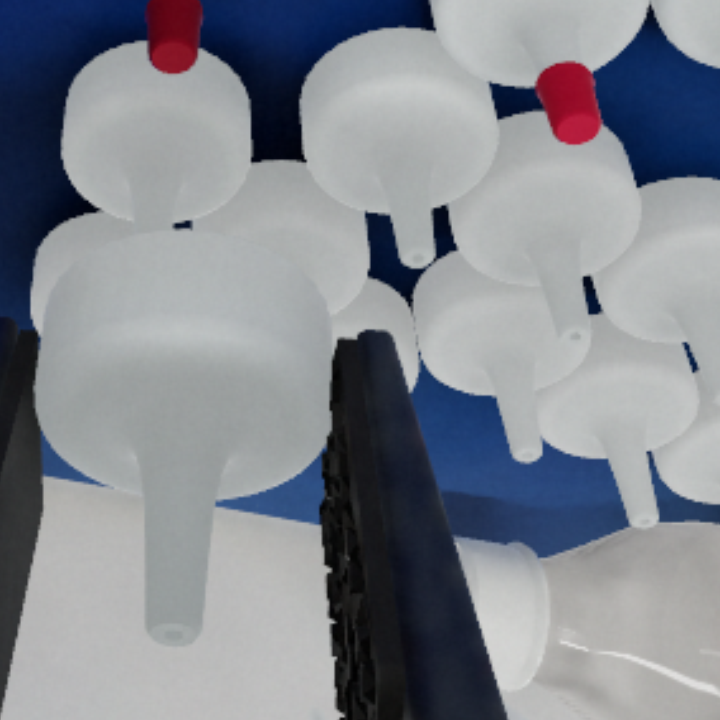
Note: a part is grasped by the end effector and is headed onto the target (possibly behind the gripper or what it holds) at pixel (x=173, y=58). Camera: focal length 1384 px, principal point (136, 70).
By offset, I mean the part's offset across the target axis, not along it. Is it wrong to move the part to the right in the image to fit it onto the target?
Yes
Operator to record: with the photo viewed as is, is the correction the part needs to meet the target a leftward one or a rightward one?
Leftward
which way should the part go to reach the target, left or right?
left
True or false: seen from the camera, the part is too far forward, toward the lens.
False
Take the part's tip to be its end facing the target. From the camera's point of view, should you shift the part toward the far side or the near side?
The near side
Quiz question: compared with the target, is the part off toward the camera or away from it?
Away from it
